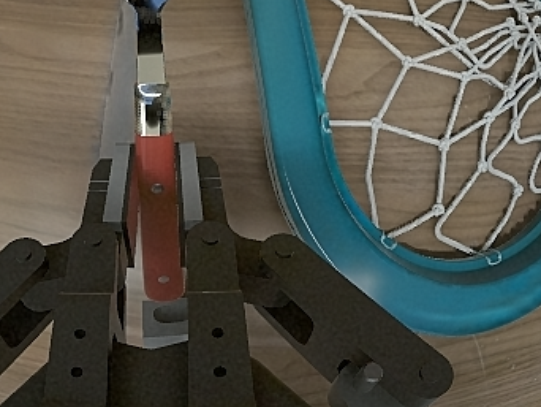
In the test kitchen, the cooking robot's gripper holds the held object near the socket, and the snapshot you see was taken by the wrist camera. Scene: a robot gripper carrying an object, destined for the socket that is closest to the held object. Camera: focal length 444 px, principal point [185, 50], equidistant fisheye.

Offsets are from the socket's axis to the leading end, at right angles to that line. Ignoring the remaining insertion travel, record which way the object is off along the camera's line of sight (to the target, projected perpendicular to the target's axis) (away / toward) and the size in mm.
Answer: Toward, 4.3 mm
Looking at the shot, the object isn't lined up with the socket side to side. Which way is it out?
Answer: Left
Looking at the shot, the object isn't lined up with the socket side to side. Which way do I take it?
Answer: Right
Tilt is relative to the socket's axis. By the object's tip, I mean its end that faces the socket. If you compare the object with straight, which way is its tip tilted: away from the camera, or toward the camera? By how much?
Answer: Away from the camera, 5 degrees
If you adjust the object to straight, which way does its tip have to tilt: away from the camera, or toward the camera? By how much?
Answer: Toward the camera, 5 degrees
